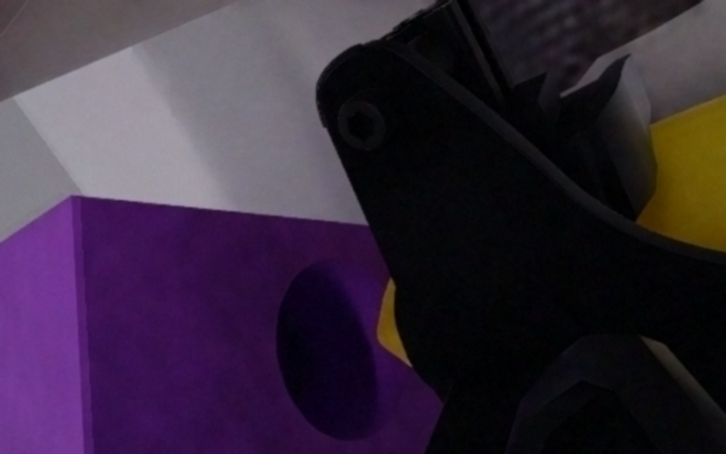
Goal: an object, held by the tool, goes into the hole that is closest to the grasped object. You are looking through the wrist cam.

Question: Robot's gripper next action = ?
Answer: Swing the object's rear end 9° toward the bottom of the picture and 21° toward the viewer, pivoting on its leading end. Move the object 3.5 mm toward the viewer. Then slide it straight in.
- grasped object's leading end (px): [379, 338]
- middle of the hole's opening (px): [347, 346]
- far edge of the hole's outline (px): [404, 334]
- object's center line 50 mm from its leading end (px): [639, 235]
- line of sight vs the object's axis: 69°
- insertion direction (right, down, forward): [-0.71, 0.26, 0.66]
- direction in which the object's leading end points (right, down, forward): [-0.86, 0.40, 0.32]
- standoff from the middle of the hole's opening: 5.2 mm
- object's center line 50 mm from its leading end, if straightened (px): [633, 284]
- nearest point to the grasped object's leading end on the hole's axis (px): [366, 342]
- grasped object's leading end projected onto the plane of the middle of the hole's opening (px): [359, 342]
